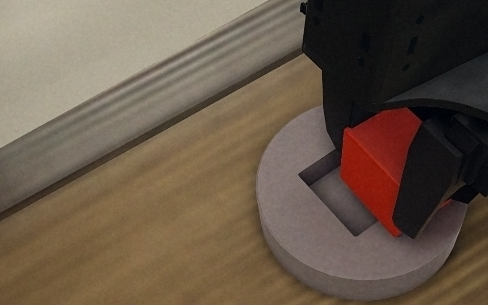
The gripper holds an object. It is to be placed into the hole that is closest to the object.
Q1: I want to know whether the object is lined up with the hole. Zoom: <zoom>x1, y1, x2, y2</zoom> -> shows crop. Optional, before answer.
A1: <zoom>198, 15, 488, 305</zoom>
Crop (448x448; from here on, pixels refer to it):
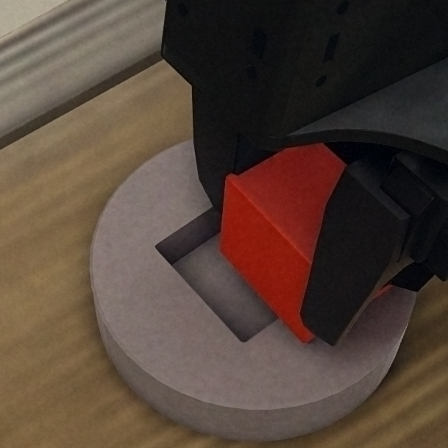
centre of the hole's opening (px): (250, 256)
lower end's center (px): (310, 264)
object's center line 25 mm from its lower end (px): (325, 198)
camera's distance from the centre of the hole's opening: 22.8 cm
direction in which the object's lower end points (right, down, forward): [0.07, 0.58, 0.81]
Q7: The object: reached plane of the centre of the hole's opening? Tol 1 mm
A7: yes
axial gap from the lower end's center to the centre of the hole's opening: 0.7 mm
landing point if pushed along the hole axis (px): (309, 266)
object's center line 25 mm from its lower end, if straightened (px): (322, 201)
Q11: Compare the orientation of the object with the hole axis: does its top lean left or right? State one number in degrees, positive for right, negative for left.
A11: 1
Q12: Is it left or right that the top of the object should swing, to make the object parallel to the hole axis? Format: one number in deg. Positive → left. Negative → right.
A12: 1
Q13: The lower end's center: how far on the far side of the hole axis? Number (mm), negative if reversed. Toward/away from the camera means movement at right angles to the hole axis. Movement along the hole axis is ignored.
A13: -0.3
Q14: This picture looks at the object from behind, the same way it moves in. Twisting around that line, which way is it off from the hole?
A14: Clockwise.
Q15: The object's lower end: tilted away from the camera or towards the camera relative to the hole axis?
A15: towards
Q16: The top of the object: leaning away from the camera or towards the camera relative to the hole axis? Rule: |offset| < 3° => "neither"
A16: neither
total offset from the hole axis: 13.3 mm
